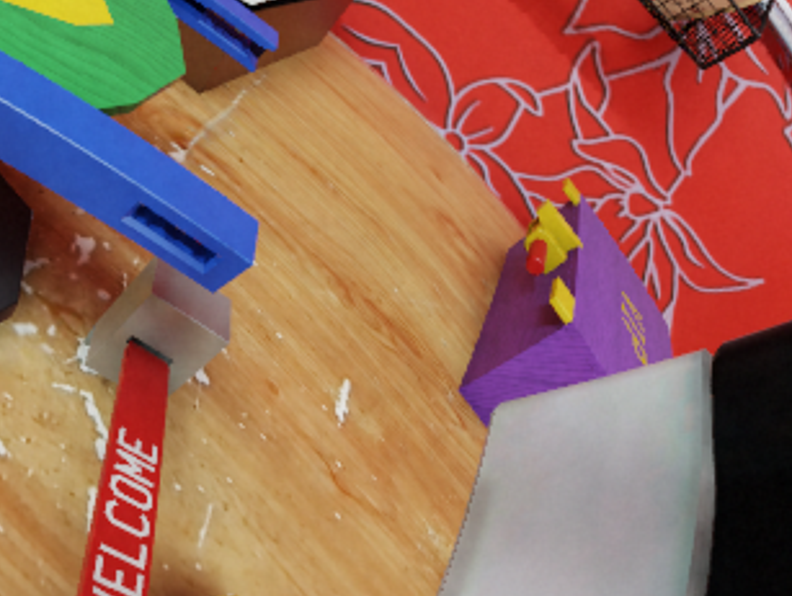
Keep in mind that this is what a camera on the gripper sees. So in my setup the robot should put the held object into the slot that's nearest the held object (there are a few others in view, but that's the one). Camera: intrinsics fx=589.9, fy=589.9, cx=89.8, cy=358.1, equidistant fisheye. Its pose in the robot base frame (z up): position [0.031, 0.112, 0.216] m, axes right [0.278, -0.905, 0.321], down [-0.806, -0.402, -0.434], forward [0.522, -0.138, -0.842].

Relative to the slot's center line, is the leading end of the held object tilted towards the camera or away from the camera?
away
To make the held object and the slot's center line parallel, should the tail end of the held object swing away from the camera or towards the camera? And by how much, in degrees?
away, 7°
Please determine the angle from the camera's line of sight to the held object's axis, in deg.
36°
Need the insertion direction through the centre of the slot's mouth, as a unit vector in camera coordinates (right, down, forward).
[0.19, -0.67, 0.72]
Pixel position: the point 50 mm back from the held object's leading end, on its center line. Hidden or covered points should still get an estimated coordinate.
[134, 450]
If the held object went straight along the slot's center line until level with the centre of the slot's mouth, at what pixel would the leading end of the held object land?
[148, 351]
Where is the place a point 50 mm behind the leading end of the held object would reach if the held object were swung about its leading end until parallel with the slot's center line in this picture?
[128, 462]
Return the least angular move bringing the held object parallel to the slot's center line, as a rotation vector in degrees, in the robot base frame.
[0, -7, 1]
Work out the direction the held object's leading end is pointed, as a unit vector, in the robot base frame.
[0.93, -0.01, -0.37]
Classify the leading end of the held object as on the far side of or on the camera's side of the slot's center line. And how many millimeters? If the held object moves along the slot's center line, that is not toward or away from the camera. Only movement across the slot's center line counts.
0 mm
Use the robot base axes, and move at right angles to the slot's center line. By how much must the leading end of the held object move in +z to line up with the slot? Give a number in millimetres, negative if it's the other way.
0
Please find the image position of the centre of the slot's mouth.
[150, 351]
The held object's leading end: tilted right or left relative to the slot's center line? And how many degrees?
left, 2°
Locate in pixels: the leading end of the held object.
[148, 352]
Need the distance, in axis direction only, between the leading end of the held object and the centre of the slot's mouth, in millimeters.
1 mm
